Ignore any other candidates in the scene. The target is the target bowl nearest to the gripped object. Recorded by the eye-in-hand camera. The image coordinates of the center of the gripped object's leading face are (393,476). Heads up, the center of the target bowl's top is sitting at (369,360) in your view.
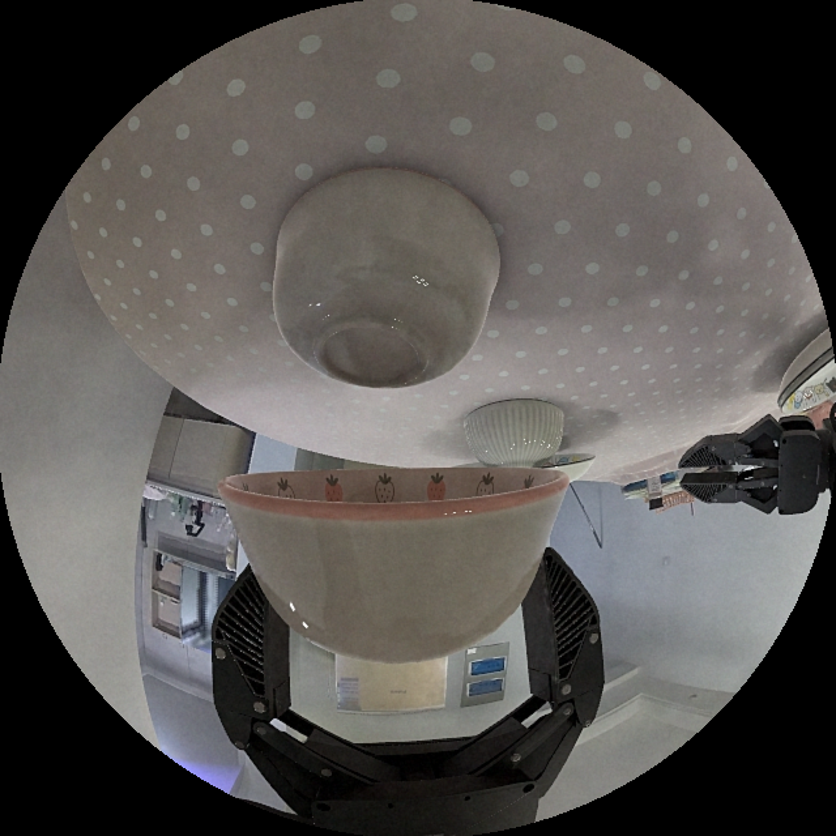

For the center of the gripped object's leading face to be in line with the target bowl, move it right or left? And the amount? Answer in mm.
Left, 14 mm

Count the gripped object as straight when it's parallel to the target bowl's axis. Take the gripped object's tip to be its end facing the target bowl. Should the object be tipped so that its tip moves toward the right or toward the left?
Its tip should move toward the right.

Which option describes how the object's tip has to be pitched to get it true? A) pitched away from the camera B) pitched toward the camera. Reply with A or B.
A

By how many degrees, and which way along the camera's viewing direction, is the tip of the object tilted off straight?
15° toward the camera

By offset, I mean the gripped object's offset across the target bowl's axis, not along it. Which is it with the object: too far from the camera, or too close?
Too far from the camera, 3 mm.

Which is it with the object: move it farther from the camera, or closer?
Move it closer to the camera, 3 mm.
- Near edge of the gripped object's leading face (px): (427,503)
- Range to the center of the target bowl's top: 12.7 cm
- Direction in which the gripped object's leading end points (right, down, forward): [-0.02, -0.99, 0.12]
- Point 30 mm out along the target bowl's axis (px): (360,425)
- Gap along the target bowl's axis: 48 mm
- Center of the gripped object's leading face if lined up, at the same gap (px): (354,470)
